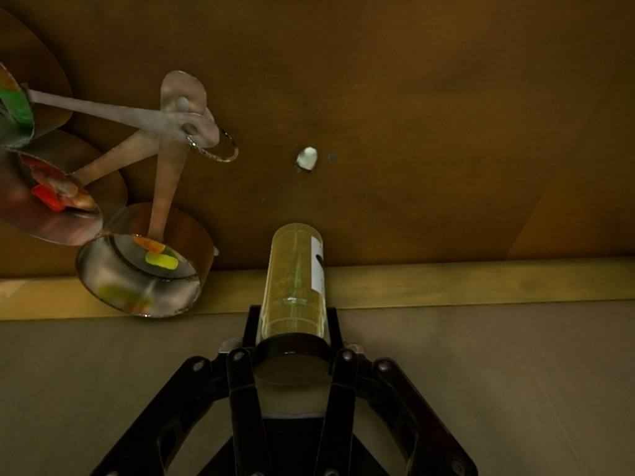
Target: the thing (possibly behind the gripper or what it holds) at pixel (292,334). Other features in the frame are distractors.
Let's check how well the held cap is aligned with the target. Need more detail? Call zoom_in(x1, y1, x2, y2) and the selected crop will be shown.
zoom_in(220, 270, 340, 390)
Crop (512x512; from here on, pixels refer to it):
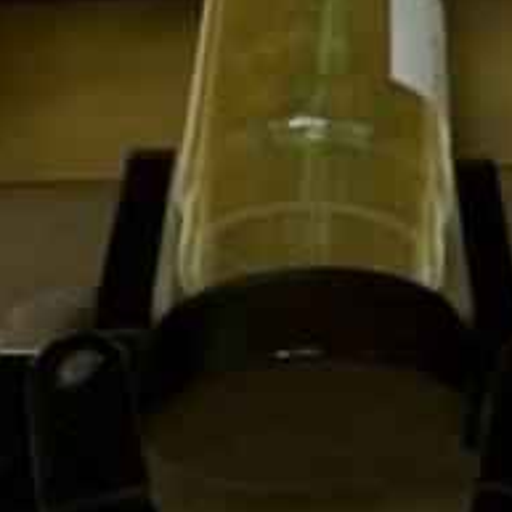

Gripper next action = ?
Swing the held cap's back end 3.6° left, pivoting on its leading end. Shift the held cap 0.22 cm to the near side. Then push it straight on.
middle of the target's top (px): [311, 274]
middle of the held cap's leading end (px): [308, 342]
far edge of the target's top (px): [307, 338]
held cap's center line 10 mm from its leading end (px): [309, 415]
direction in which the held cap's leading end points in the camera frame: [-0.08, -0.68, 0.73]
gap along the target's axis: 0.92 cm
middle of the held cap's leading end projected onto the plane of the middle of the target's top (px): [311, 282]
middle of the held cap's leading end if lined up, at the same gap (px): [307, 335]
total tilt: 3.8°
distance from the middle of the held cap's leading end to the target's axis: 0.22 cm
